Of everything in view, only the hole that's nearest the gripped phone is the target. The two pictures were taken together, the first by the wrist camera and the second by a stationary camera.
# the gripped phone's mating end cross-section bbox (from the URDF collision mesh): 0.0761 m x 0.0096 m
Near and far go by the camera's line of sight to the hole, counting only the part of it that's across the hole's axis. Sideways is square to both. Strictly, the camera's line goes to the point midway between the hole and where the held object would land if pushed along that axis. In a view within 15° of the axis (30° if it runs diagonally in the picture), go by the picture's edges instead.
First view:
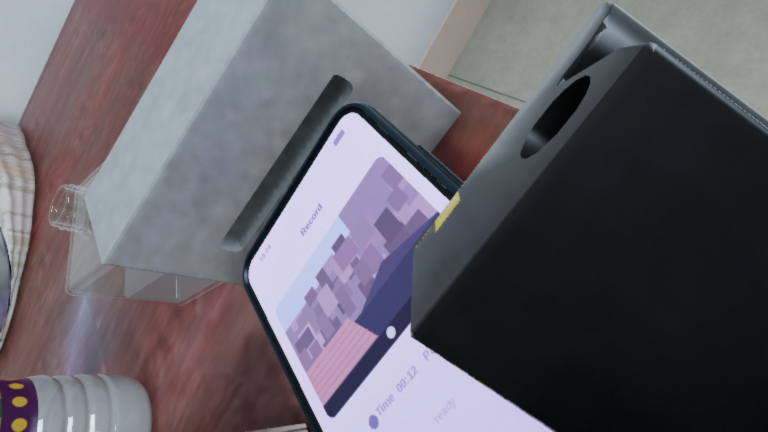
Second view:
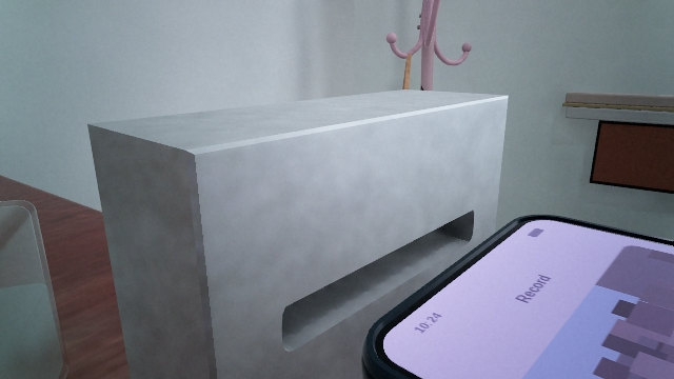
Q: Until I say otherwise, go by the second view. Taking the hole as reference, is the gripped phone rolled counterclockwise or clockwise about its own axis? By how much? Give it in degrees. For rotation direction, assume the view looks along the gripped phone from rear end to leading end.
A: 5 degrees counterclockwise

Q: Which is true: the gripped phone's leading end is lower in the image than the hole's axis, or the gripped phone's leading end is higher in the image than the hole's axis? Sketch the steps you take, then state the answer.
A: Leading end at [452, 276], hole at [400, 266]
Gap along the axis ≈ 14.3 mm
Pushed straight in, it lands at [401, 258]
Its miss has a component of 7.7 px toward the top of the picture
Scale that way ≈ 4.02 px/mm
Offset = 7.7 / 4.02 = 1.9 mm
=> Higher

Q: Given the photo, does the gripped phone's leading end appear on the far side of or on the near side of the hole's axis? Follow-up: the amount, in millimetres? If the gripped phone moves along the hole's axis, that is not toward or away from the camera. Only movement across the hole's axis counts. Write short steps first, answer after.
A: The second view: leading end at [452, 276], hole at [400, 266]
The first view: leading end at [297, 188], hole at [284, 169]
Let g be the gap along the axis, d the offset away from the second view's camera, and s the offset downward in the second view
s ≈ -1.9 mm
In the second view it looks 11.8 mm out along the axis: 0.86 g + 0.51 d = 11.8
In the first view it looks -0.6 mm across the axis (right is positive): 0.99 d - 0.13 s = -0.6
Solving: g = 14.2 mm, d = -0.9 mm
=> 0.9 mm to the near side

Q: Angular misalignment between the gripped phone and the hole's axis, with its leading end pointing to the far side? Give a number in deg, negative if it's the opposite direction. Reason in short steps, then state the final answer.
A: If it were straight, the gripped phone would be seen about 65° from end-on
It's seen about 63° from end-on
Its rear end leans 65 - 63 = 2° to the near side, so its leading end points to the far side
=> 2
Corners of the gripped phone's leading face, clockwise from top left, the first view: [338, 102], [358, 113], [263, 262], [241, 259]
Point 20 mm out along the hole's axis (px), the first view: [309, 200]
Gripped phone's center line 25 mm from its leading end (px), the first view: [330, 235]
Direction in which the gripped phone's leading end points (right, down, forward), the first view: [-0.52, -0.60, 0.61]
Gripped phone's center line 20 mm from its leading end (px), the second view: [540, 308]
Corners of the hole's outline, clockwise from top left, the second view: [280, 309], [475, 208], [472, 240], [283, 357]
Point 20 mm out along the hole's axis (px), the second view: [474, 294]
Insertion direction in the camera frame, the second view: [-0.73, -0.19, 0.66]
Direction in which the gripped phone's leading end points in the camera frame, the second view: [-0.71, -0.18, 0.68]
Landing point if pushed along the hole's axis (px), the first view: [280, 167]
